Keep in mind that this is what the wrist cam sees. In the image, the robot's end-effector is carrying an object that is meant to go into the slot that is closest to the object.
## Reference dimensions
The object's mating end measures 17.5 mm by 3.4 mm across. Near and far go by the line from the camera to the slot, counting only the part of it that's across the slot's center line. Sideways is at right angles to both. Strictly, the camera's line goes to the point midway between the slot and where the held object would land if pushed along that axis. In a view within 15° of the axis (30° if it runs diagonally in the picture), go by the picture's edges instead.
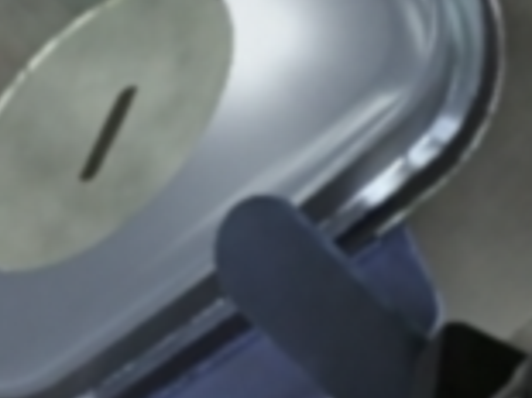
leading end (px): (226, 219)
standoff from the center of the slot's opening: 25 mm
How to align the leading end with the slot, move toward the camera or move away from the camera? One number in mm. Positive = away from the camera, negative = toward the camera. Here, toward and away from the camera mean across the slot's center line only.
2
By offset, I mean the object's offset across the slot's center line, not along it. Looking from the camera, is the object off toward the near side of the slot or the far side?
Near side
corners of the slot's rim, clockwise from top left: (122, 87), (139, 85), (94, 179), (76, 182)
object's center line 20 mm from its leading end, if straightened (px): (330, 305)
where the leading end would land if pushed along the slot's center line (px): (111, 119)
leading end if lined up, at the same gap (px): (221, 234)
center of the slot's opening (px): (107, 134)
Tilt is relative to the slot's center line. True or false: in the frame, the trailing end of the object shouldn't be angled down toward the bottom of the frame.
True
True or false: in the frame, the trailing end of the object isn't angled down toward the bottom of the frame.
False
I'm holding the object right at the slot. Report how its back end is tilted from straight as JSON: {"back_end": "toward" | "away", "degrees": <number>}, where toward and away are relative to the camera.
{"back_end": "toward", "degrees": 5}
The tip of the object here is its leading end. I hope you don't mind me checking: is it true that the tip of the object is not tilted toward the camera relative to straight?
Yes
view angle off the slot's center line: 61°
